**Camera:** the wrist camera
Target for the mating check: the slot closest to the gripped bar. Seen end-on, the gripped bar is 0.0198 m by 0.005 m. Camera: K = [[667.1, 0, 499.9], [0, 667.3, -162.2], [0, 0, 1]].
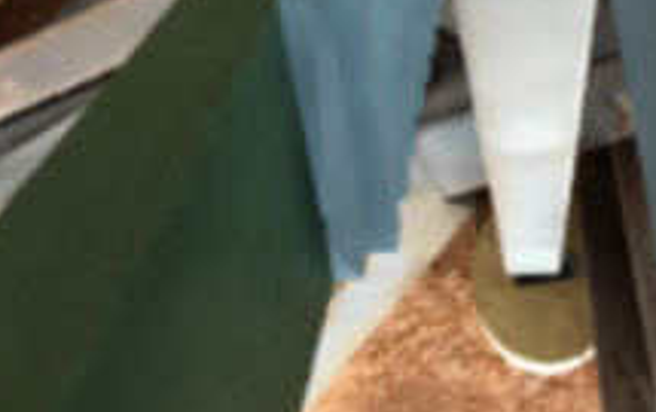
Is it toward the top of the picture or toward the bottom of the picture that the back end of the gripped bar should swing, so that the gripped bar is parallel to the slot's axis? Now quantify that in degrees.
1° up
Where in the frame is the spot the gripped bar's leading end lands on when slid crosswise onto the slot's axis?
(546, 263)
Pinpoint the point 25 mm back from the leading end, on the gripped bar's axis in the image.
(531, 251)
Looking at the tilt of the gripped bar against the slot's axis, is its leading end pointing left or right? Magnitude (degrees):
1° right
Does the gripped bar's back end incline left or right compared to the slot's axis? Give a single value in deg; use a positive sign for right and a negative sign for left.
-1
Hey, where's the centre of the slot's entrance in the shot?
(545, 269)
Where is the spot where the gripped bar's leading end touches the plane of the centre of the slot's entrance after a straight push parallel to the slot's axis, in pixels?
(531, 270)
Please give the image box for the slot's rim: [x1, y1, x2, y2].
[514, 252, 577, 286]
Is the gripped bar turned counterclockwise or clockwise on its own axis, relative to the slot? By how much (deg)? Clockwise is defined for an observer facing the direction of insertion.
7° clockwise
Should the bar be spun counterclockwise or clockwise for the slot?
Counterclockwise
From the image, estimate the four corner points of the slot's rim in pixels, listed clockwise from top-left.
(514, 261), (573, 252), (577, 276), (517, 286)
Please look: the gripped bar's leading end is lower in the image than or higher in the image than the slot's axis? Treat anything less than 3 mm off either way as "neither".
neither
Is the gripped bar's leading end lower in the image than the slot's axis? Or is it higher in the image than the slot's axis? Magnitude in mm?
0.4 mm lower
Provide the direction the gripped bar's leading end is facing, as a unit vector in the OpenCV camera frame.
[0.04, 0.67, 0.74]
